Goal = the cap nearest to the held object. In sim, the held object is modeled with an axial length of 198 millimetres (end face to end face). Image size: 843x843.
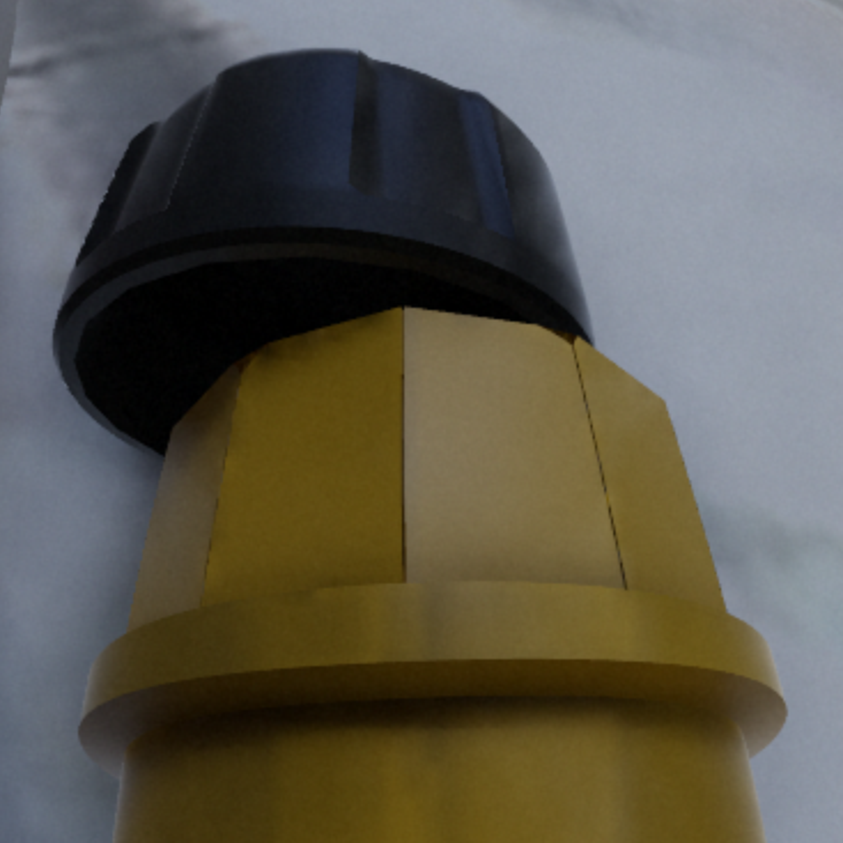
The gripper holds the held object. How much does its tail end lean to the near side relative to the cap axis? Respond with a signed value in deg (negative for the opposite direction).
16

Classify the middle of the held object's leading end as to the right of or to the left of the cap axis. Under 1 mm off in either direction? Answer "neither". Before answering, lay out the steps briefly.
Leading end at (424, 502), cap at (322, 408)
Gap along the axis ≈ 9.3 mm
Pushed straight in, it lands at (423, 409)
Its miss has a component of 101.4 px right
Scale that way ≈ 10.57 px/mm
Offset = 101.4 / 10.57 = 9.6 mm
So: Right
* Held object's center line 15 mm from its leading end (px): (430, 656)
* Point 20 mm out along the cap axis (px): (313, 618)
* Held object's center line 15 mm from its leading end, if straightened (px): (427, 668)
